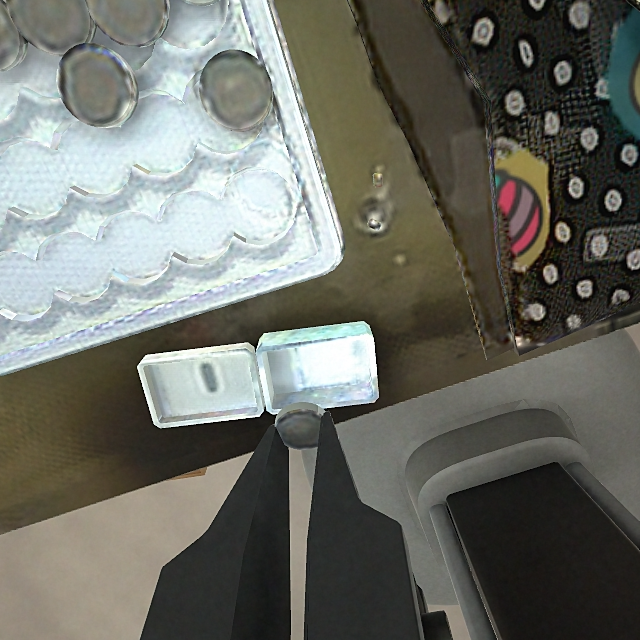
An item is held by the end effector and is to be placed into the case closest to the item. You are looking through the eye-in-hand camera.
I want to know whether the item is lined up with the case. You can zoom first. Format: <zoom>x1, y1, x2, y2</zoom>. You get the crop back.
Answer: <zoom>170, 320, 420, 570</zoom>
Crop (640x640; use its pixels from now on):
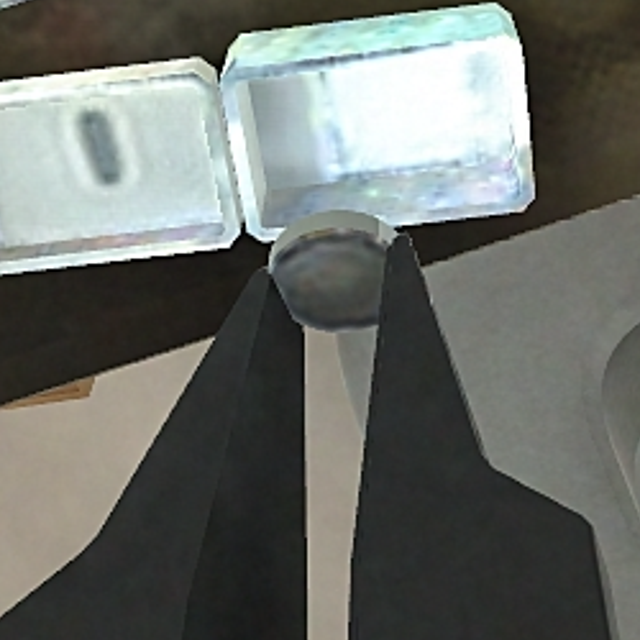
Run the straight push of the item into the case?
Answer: Not yet. Swing the item's tail end 12° towards the camera, pivoting on its leading end. Shift the item 3.5 mm right and 3.8 mm towards the camera. Then slide it straight in.
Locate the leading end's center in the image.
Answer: x=340, y=256
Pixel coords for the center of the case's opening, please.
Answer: x=380, y=141
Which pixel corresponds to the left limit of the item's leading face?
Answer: x=269, y=256
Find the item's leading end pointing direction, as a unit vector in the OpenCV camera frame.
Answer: [-0.01, -0.52, 0.85]
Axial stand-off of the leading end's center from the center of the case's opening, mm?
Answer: 13.1 mm
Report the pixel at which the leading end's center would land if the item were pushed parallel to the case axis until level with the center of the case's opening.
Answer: x=342, y=178
